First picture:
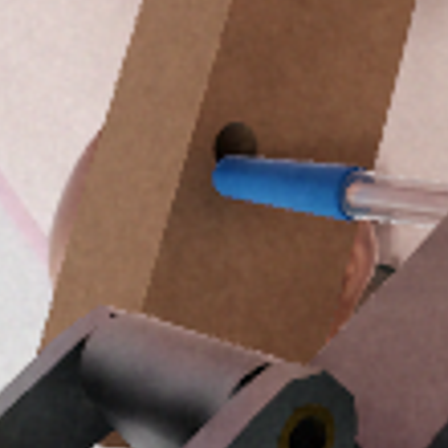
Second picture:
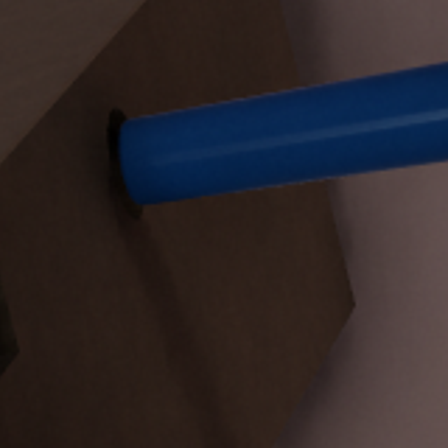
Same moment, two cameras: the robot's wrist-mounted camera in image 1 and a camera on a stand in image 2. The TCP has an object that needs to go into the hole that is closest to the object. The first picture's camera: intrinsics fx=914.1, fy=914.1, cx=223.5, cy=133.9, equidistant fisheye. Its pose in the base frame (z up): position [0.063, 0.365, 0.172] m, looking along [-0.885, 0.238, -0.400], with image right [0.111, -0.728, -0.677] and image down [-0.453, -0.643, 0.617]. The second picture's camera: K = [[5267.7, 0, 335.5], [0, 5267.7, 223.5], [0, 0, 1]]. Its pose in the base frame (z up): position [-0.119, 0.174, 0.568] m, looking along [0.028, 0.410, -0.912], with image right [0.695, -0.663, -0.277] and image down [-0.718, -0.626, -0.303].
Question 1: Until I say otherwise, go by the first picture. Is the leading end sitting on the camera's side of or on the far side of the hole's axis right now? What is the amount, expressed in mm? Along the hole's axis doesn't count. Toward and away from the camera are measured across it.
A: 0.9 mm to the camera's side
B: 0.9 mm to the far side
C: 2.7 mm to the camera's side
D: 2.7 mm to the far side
C
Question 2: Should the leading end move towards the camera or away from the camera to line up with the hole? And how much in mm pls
2.7 mm away
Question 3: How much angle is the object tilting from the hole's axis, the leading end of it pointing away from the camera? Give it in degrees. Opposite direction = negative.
-2
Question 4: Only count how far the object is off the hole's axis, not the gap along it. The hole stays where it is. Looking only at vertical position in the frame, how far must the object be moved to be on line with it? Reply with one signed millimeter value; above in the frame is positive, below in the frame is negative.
+6.1 mm
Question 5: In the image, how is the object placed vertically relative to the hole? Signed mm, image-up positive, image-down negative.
-6.1 mm
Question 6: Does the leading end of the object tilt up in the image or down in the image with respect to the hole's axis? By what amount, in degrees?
0°
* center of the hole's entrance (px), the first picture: (236, 148)
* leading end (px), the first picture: (227, 175)
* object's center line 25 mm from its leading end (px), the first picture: (300, 186)
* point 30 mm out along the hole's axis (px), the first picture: (321, 156)
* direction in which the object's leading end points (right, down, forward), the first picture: [-0.56, -0.04, 0.83]
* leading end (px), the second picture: (128, 163)
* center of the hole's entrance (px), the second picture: (126, 163)
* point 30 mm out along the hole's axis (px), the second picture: (412, 108)
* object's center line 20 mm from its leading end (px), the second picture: (322, 131)
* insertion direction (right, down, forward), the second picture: [-0.96, 0.18, 0.23]
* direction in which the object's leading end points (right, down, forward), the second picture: [-0.96, 0.15, 0.22]
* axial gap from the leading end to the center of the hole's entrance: 2.1 mm
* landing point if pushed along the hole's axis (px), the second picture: (108, 167)
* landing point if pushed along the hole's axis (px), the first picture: (222, 175)
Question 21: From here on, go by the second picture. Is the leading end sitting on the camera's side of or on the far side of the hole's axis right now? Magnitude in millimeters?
6.7 mm to the camera's side
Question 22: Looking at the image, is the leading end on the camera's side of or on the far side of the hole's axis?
camera's side
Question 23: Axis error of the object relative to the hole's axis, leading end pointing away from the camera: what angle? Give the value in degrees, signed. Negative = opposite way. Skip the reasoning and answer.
-1
